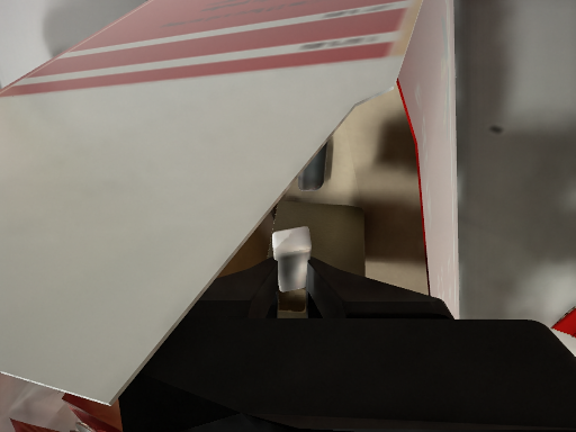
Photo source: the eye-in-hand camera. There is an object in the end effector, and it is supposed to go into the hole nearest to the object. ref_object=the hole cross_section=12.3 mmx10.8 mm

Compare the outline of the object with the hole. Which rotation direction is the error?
Counterclockwise
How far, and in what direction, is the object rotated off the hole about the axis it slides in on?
12 degrees counterclockwise
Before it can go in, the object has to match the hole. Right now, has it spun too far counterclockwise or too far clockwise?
counterclockwise
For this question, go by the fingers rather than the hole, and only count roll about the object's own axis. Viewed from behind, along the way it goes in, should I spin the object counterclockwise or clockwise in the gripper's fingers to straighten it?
clockwise
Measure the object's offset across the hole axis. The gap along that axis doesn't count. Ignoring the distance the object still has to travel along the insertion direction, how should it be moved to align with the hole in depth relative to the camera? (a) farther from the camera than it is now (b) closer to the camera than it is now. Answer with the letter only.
a
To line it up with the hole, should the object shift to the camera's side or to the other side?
the other side
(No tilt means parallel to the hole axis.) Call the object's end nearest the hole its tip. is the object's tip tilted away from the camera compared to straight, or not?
yes
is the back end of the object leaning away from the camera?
no
